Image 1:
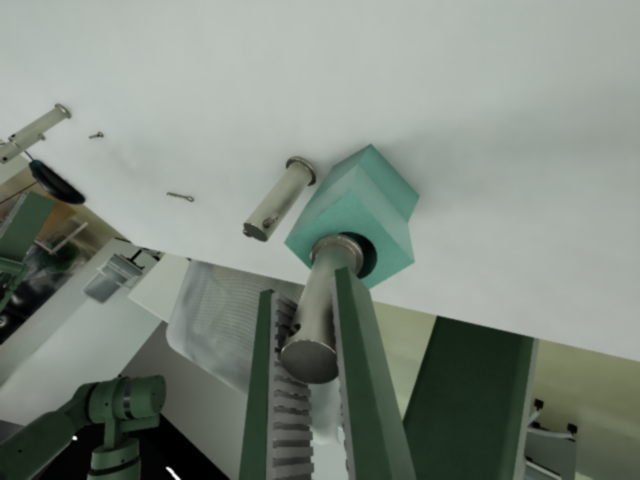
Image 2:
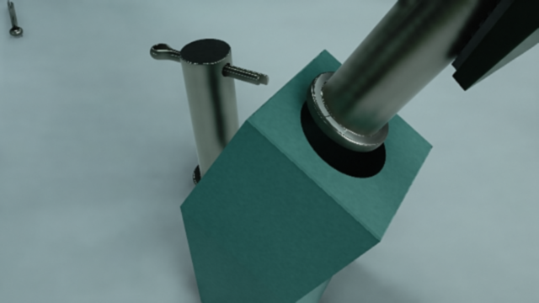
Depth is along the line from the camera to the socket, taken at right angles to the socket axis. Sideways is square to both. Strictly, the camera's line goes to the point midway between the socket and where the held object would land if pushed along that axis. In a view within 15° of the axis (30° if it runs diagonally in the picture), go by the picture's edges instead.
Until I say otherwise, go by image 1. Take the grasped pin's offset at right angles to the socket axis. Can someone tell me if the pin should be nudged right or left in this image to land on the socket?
It should be nudged right.
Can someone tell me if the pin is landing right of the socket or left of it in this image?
It's landing left of it.
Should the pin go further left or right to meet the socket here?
right
